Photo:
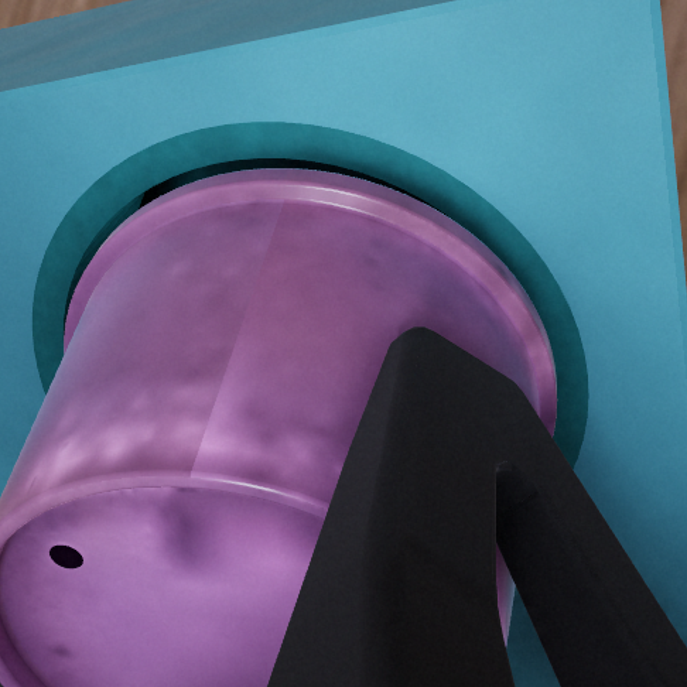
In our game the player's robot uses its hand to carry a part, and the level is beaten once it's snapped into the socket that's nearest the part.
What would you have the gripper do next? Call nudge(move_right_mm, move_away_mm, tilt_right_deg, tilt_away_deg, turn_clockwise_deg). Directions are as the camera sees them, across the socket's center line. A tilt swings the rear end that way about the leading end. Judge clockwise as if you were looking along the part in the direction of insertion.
nudge(-0.8, 5.4, -4, -3, 0)
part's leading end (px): (309, 385)
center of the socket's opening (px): (299, 391)
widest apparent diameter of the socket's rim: 501 px
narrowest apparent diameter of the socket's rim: 398 px
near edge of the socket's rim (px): (383, 180)
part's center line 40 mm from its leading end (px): (229, 661)
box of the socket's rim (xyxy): [64, 160, 551, 573]
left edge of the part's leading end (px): (75, 303)
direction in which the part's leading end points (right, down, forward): [0.14, -0.58, 0.80]
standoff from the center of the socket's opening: 5.0 mm
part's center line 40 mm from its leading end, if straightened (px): (210, 637)
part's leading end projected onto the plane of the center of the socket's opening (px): (318, 362)
